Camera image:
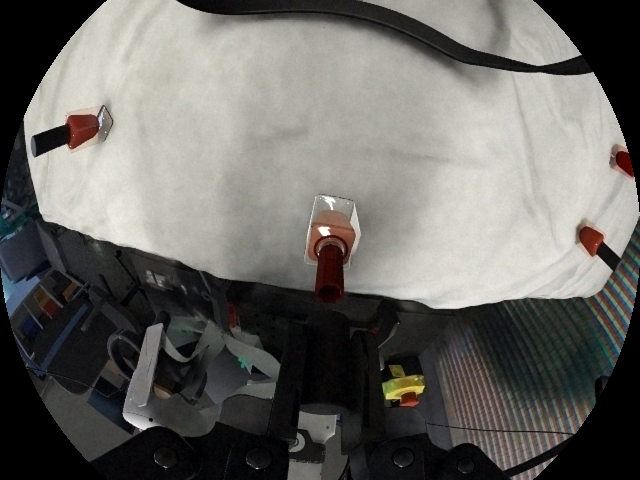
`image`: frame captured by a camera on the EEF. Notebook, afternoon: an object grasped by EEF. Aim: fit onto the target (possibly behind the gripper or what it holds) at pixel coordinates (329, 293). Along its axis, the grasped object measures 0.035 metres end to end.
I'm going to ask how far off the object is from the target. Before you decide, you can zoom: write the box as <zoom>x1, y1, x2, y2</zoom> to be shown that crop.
<zoom>240, 250, 440, 450</zoom>
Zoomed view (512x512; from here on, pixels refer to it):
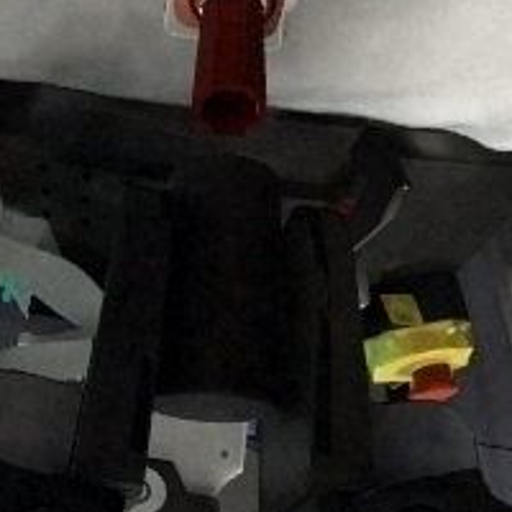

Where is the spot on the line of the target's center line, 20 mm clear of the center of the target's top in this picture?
(224, 214)

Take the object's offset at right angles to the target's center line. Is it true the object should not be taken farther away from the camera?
Yes

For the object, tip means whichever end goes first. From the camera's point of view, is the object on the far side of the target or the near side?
The far side

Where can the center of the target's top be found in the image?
(229, 111)

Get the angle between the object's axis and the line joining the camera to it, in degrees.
54°

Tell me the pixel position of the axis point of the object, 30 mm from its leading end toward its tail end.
(212, 375)

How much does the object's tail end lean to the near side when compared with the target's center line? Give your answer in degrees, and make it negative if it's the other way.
-1

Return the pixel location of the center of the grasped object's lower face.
(225, 186)

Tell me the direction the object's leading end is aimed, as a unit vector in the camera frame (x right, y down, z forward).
[0.07, -0.54, 0.84]

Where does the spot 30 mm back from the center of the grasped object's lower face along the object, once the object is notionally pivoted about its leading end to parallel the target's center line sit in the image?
(216, 375)

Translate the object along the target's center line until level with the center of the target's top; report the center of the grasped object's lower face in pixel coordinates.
(227, 129)
